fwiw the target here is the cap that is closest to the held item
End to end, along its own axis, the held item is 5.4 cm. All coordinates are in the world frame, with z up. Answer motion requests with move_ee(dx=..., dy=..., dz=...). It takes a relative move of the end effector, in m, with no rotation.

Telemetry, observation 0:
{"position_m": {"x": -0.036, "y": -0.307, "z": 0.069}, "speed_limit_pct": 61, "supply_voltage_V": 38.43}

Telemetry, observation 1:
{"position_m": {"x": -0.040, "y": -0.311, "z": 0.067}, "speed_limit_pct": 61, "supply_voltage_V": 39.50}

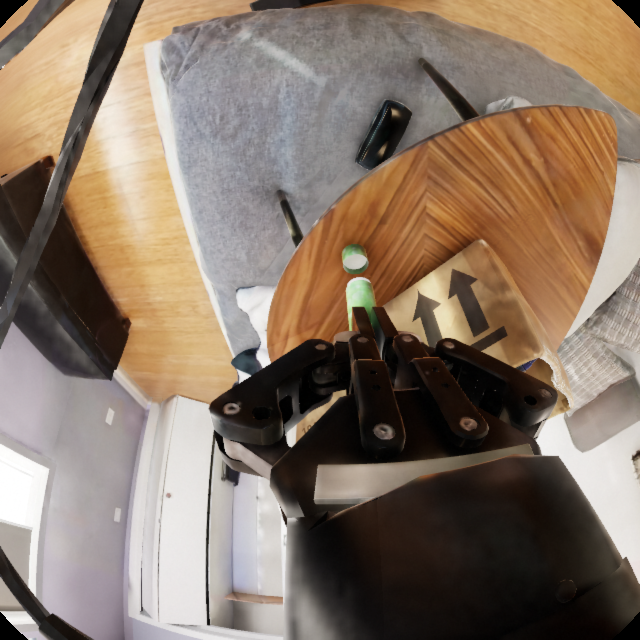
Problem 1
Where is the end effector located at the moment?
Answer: {"x": -0.040, "y": -0.311, "z": 0.067}
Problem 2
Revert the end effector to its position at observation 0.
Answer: move_ee(dx=0.004, dy=0.004, dz=0.002)
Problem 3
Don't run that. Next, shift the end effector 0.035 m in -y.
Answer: move_ee(dx=0.000, dy=-0.035, dz=0.000)
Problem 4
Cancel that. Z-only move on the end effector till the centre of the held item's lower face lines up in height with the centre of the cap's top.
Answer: move_ee(dx=0.000, dy=0.000, dz=-0.024)
